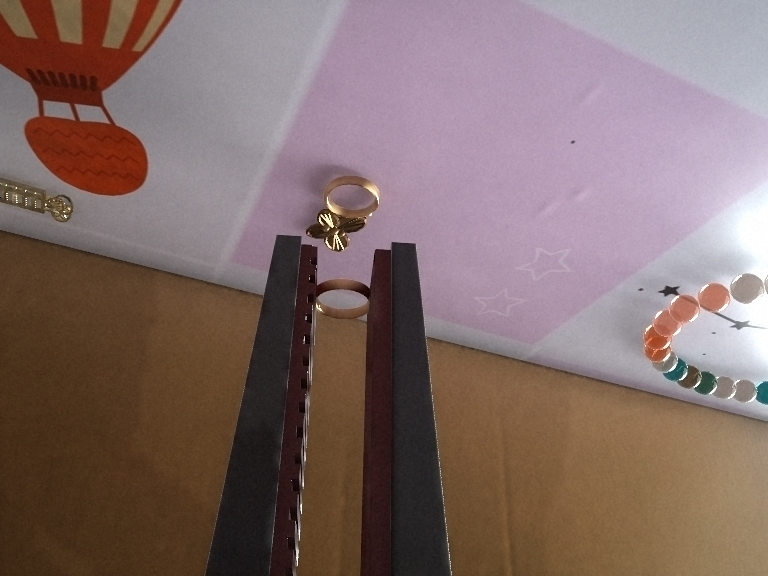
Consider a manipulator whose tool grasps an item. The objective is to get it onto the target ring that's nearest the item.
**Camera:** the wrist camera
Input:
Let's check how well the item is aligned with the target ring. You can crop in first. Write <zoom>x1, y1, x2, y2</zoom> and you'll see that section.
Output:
<zoom>270, 140, 480, 350</zoom>
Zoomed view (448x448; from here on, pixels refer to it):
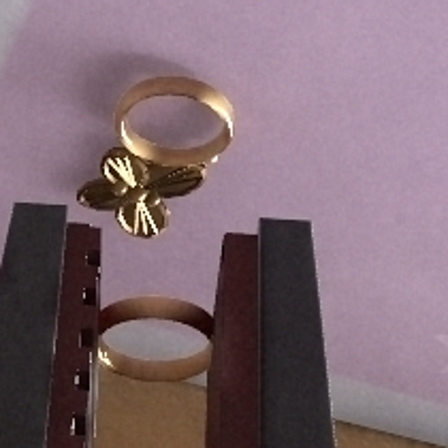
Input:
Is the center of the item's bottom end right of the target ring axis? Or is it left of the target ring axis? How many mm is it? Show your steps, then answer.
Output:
Leading end at x=152, y=330, target ring at x=177, y=132
Gap along the axis ≈ 24.3 mm
Pushed straight on, it lands at x=169, y=133
Its miss has a component of 7.5 px left
Scale that way ≈ 9.64 px/mm
Offset = 7.5 / 9.64 = 0.8 mm
=> Left, 0.8 mm
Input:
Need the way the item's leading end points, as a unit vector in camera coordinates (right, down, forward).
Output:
[0.01, -0.84, 0.54]
